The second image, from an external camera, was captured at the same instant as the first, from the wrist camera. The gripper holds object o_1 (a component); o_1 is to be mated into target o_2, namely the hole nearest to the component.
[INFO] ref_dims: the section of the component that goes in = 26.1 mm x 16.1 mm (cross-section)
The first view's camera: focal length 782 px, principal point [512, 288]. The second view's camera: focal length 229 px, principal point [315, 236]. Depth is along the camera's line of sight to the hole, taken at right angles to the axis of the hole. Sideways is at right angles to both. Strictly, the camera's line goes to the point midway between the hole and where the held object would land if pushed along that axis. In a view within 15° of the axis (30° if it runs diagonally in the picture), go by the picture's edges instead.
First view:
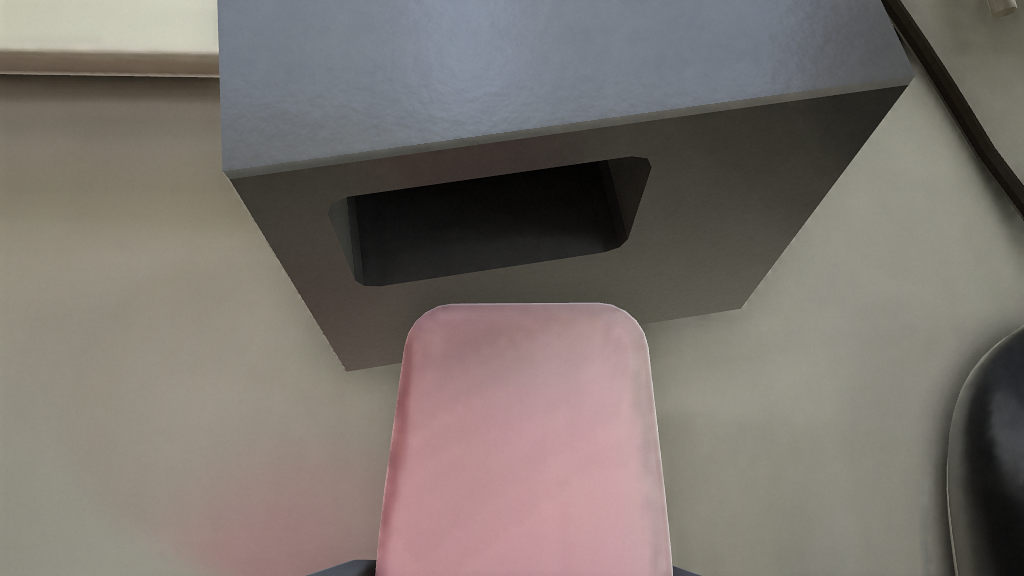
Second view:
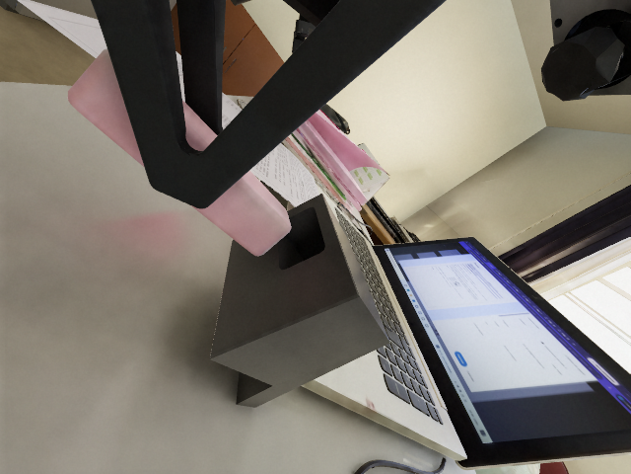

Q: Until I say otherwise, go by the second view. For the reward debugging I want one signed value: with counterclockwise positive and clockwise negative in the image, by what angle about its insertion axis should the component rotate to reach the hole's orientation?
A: -11°
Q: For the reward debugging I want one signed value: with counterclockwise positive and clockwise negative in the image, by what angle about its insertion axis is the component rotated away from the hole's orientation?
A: 11°
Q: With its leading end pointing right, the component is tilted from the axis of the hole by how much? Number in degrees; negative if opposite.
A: 7
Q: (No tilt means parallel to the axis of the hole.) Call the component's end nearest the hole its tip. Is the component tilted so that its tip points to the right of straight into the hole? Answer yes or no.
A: yes
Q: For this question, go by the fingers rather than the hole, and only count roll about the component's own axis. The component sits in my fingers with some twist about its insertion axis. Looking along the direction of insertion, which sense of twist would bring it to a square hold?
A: Clockwise
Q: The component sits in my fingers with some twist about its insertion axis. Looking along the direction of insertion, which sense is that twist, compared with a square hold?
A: Counterclockwise
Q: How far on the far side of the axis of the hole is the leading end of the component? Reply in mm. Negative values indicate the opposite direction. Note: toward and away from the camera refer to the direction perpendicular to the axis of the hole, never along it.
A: 0
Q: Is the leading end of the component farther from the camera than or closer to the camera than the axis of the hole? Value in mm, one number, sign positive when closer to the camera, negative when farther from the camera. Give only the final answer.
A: 0
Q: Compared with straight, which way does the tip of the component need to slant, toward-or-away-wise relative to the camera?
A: Away from the camera
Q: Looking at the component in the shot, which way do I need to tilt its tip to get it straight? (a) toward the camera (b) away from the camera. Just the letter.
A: b
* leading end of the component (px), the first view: [530, 313]
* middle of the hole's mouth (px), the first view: [492, 228]
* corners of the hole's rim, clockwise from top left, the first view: [321, 200], [656, 152], [625, 249], [359, 289]
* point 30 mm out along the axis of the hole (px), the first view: [552, 552]
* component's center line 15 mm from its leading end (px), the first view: [530, 468]
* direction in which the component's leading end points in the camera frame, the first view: [0.01, -0.98, 0.22]
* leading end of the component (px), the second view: [275, 234]
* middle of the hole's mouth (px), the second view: [298, 235]
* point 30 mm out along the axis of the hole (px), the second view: [251, 173]
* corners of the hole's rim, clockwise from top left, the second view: [277, 224], [314, 205], [326, 250], [279, 272]
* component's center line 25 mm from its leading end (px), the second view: [222, 184]
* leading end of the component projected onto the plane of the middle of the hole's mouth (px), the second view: [285, 246]
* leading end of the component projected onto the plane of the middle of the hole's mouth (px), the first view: [518, 251]
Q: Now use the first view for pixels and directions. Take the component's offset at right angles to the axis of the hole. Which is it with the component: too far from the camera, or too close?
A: Too far from the camera, 6 mm.
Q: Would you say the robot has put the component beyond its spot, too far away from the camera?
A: Yes
